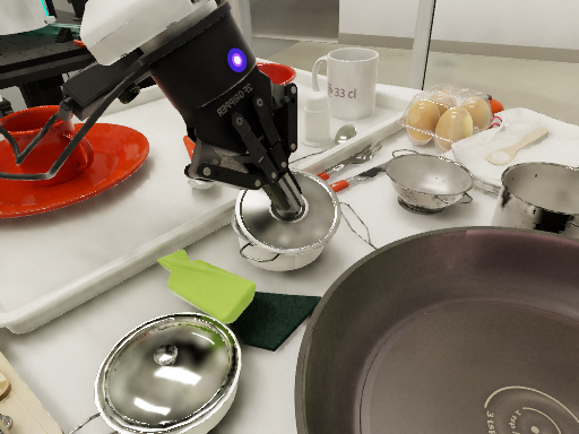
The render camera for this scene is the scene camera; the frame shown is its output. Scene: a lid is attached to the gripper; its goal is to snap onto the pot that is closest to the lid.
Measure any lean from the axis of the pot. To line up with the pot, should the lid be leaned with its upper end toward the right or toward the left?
Its upper end should be leaned toward the left.
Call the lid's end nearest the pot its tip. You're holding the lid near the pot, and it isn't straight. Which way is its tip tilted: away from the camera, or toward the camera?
away
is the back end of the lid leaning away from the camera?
no
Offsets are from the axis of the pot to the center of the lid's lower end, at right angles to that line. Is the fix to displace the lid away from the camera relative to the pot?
Yes
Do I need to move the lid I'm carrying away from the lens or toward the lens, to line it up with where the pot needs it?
I need to move it away from the lens.
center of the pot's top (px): [280, 215]
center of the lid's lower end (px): [288, 209]
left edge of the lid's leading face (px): [235, 209]
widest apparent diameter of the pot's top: 100 px
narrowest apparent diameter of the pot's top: 58 px
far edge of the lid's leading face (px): [287, 168]
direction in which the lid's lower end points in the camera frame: [-0.06, 0.56, 0.82]
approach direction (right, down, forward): [0.04, 0.82, 0.58]
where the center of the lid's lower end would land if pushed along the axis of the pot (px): [289, 224]
